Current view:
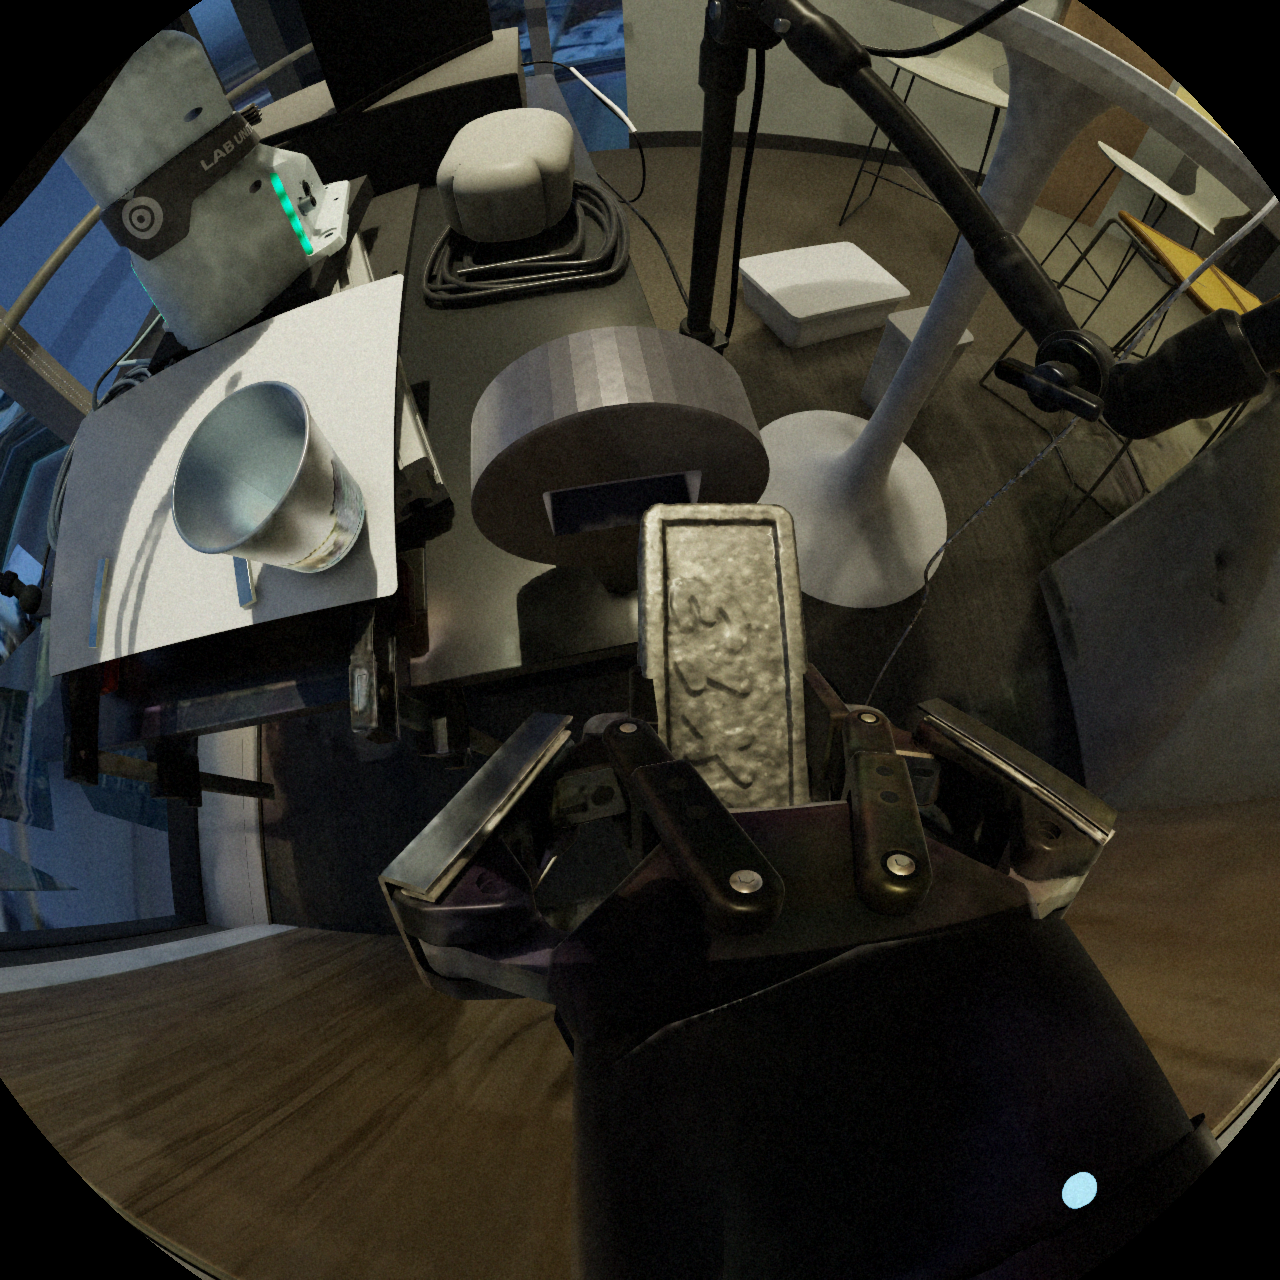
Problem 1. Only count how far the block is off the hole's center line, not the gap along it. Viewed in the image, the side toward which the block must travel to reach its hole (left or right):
Left
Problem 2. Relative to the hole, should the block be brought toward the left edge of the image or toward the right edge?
It should be brought toward the left edge.
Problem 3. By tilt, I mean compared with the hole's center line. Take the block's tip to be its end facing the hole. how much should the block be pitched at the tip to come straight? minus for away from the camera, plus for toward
-4°
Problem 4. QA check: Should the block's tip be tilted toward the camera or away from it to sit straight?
The tip should be tilted 4° away from the camera.
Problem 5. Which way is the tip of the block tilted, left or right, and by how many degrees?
Right, 8 degrees
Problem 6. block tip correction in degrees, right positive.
-8
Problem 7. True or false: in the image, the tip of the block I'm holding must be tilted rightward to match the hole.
False
